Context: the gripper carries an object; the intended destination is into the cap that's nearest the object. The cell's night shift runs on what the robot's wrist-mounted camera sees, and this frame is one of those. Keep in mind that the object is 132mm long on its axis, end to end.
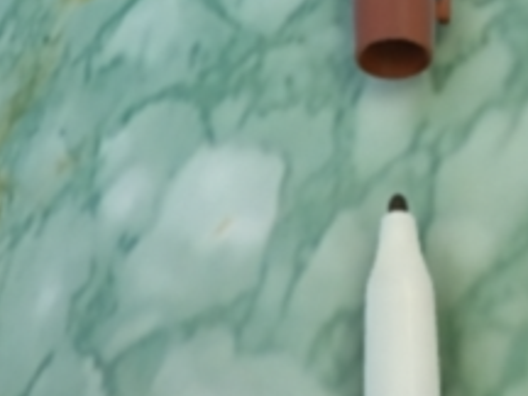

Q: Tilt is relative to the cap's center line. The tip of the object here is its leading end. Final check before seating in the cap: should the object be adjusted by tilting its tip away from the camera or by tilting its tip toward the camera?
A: It should be adjusted by tilting its tip 3° toward the camera.
